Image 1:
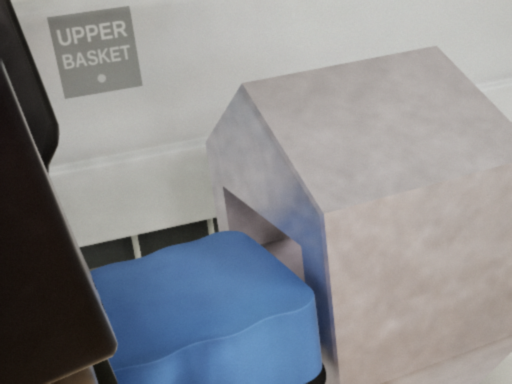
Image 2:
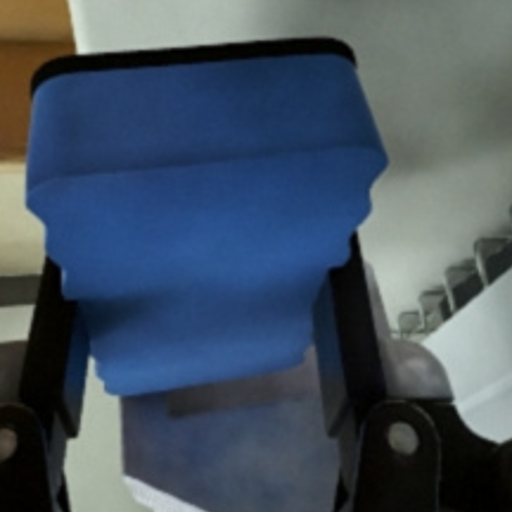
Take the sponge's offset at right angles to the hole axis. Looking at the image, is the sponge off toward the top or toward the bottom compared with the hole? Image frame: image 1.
It's off toward the bottom of the image.
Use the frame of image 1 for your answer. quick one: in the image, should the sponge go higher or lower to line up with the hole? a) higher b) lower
a
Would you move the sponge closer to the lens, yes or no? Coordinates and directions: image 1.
No
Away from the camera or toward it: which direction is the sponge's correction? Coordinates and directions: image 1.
Away from the camera.
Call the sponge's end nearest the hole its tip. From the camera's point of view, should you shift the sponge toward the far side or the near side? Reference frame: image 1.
The far side
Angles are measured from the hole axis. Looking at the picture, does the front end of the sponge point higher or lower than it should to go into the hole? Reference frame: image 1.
higher
